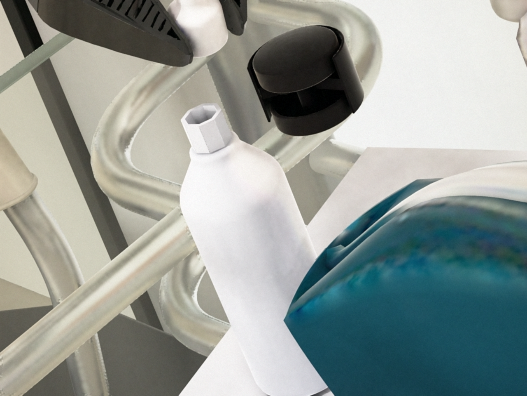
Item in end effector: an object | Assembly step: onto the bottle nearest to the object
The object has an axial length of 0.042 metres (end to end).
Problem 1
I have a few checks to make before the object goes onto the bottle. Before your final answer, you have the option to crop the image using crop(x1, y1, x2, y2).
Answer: crop(100, 0, 330, 230)
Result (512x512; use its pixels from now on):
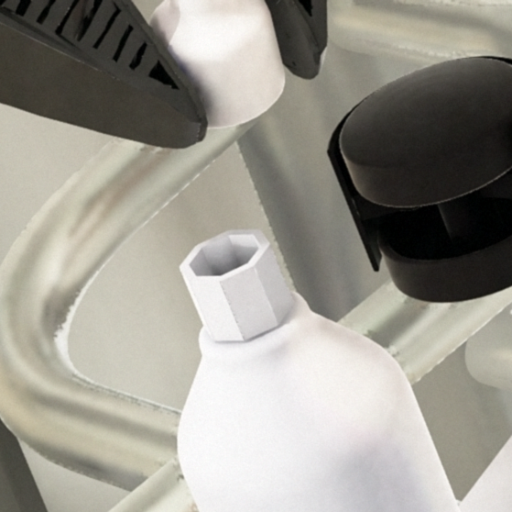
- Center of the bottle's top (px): (224, 255)
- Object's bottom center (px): (223, 93)
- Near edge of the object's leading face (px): (236, 129)
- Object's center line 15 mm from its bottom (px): (205, 13)
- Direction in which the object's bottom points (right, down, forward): [0.15, 0.75, 0.64]
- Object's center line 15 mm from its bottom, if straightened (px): (189, 10)
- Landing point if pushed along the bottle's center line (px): (275, 220)
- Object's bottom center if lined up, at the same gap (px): (171, 128)
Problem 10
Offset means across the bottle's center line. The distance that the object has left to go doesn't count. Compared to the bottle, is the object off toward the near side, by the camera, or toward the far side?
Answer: Toward the far side, 4 mm.
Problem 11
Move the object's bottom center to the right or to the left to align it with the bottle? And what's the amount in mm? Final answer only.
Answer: Left, 9 mm
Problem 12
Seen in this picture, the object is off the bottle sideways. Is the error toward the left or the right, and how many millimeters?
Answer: Toward the right, 9 mm
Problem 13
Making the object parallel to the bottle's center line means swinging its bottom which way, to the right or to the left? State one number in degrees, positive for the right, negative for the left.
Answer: 8
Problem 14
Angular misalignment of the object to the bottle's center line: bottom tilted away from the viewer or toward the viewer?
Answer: Away
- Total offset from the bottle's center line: 10 mm
